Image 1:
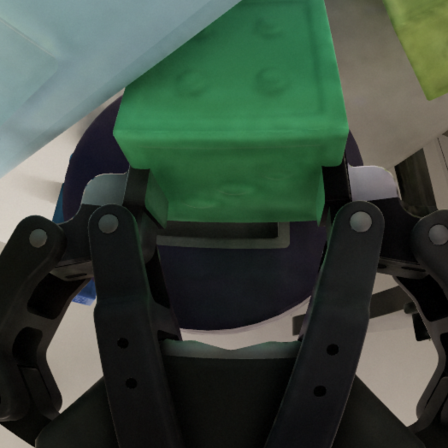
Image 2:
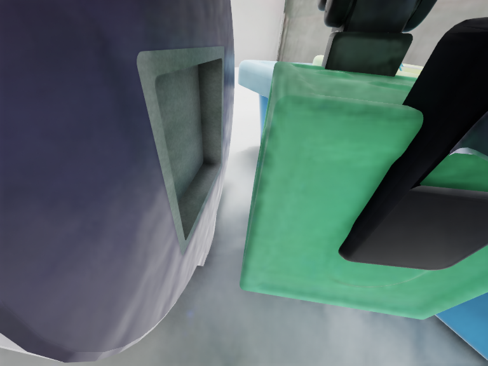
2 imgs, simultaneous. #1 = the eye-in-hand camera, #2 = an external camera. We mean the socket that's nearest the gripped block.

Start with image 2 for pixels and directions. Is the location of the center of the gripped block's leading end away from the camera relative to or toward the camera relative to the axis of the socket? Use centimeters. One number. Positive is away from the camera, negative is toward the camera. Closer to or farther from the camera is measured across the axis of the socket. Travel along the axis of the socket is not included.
-1.59
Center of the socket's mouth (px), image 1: (209, 175)
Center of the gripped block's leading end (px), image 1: (246, 155)
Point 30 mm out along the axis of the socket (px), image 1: (200, 136)
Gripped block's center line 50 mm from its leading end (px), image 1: (236, 60)
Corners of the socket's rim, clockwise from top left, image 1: (153, 120), (276, 120), (278, 238), (132, 233)
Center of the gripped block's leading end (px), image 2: (257, 166)
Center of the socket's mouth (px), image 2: (204, 144)
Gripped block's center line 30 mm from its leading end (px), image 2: (350, 181)
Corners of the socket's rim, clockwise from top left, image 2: (152, 76), (222, 57), (220, 165), (185, 242)
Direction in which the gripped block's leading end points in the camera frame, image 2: [-0.99, -0.16, 0.04]
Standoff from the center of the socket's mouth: 2.29 cm
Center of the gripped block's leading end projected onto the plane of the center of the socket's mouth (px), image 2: (189, 156)
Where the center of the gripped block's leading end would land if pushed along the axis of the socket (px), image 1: (248, 183)
